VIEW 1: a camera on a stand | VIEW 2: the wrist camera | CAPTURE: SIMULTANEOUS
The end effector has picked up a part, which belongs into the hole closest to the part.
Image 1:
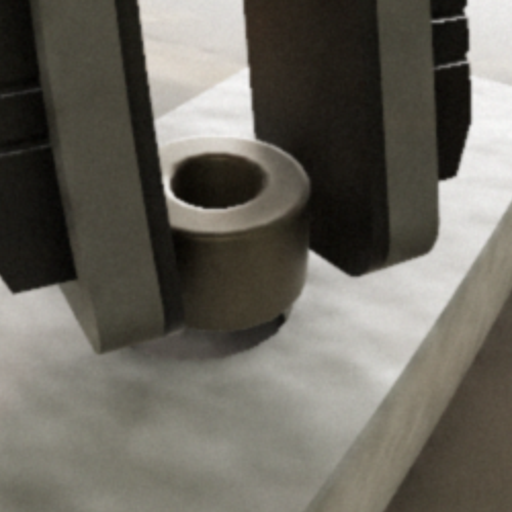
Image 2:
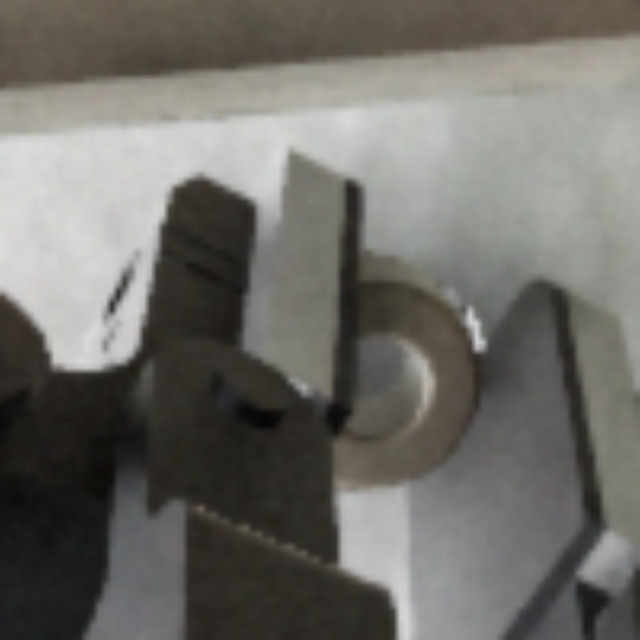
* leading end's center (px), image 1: [217, 273]
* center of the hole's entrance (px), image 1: [189, 288]
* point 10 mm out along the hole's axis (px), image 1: [188, 203]
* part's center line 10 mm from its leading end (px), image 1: [215, 186]
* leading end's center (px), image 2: [357, 351]
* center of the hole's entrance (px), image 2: [363, 375]
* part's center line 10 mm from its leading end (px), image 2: [373, 385]
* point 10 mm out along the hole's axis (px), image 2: [374, 410]
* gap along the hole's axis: 3 mm
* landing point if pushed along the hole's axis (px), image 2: [354, 342]
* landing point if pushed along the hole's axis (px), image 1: [217, 296]

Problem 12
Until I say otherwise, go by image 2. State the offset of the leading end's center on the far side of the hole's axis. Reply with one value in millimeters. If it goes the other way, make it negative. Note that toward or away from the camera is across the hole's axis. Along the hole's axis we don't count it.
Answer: -3

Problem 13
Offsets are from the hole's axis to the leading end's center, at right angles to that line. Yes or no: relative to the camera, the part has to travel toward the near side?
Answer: No

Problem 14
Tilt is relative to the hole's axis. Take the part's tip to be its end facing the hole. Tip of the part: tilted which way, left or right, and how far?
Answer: 2° to the left

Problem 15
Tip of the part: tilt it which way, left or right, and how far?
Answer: 2° to the right
